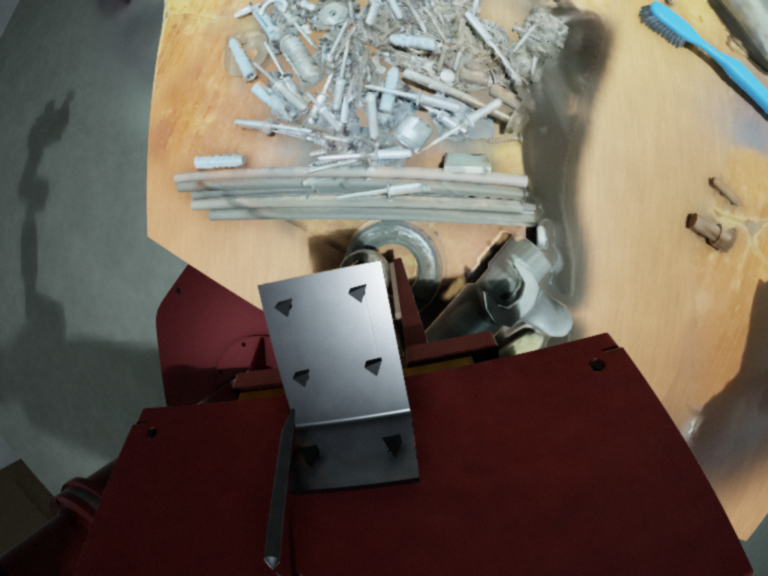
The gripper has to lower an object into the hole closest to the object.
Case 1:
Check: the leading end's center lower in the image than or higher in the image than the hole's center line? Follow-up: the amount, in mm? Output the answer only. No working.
Lower, 0.4 mm
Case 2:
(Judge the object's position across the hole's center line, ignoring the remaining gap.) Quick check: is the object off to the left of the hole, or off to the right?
It's off to the left.
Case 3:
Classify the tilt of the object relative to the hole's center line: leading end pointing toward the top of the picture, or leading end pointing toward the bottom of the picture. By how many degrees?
Can't tell exactly from this view: probably between 17 deg up and 22 deg down. I'd look again from closer, or from another side.
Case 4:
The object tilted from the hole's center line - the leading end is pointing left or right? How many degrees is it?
Hard to tell from this view: somewhere between 27 deg left and 12 deg right. A closer look or another angle would help.
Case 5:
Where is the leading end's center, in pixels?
(365, 274)
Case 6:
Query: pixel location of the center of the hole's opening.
(391, 270)
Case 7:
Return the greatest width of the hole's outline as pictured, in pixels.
65 px
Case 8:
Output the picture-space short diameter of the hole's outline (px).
64 px
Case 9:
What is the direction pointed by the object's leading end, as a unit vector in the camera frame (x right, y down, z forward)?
[0.14, -0.14, 0.98]
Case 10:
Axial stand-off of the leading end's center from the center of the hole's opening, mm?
Unclear from nearly end-on: about 16 to 37 mm. A side view would settle it.
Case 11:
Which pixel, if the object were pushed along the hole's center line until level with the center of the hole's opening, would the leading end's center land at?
(374, 271)
